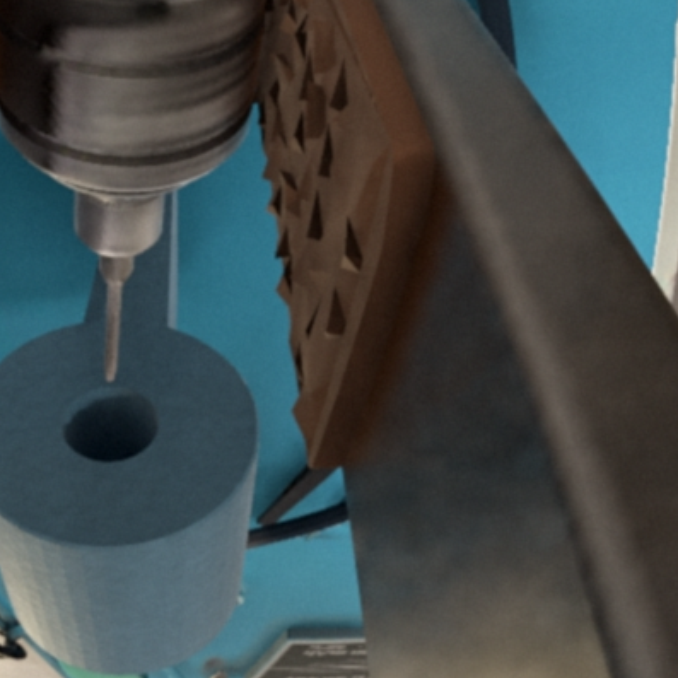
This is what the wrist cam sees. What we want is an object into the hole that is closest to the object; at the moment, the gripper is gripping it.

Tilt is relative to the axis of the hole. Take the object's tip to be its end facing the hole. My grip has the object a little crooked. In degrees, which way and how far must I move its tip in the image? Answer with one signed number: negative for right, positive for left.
-5°
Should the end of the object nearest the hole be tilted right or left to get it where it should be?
right
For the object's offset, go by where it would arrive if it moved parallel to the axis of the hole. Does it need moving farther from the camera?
No.
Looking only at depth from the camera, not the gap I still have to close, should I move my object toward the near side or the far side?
Toward the near side.
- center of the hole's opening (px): (110,423)
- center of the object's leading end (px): (109,379)
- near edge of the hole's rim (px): (113,462)
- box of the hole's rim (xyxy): [61, 387, 159, 462]
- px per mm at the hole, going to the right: 7.9
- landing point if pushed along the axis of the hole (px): (111,402)
